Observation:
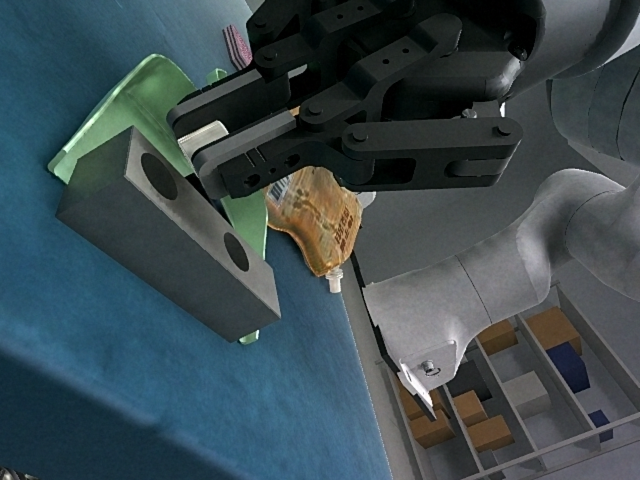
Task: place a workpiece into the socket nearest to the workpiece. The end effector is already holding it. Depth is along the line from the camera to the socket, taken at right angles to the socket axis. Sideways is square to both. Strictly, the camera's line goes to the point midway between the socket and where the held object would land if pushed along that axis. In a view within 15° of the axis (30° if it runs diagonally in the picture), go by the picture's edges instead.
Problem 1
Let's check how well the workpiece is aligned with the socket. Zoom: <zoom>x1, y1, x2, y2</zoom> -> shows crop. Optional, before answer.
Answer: <zoom>110, 110, 230, 230</zoom>
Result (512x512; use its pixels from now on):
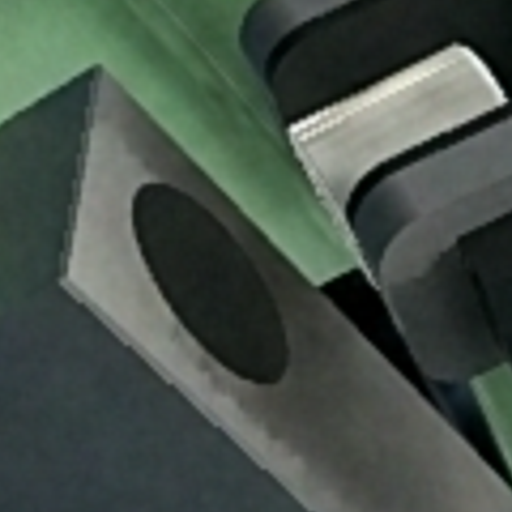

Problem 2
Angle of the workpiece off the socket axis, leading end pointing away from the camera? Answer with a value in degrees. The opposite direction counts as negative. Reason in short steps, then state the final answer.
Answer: If it were straight, the workpiece would be seen about 70° from end-on
It's seen about 93° from end-on
Its back end leans 93 - 70 = 23° away from the camera, so its leading end points toward the camera
Answer: -23

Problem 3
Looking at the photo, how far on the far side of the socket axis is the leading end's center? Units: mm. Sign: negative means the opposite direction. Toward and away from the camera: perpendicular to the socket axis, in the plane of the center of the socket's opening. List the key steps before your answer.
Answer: Leading end at (336, 216), socket at (213, 284)
Gap along the axis ≈ 12.3 mm
Pushed straight in, it lands at (217, 285)
Its miss has a component of 2.6 px away from the camera
Scale that way ≈ 4.83 px/mm
Offset = 2.6 / 4.83 = 0.5 mm
Answer: 0.5
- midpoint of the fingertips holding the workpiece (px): (414, 168)
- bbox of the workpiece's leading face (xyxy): [286, 129, 385, 299]
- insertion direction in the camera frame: [-0.87, 0.45, 0.18]
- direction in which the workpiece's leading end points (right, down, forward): [-0.84, 0.50, -0.21]
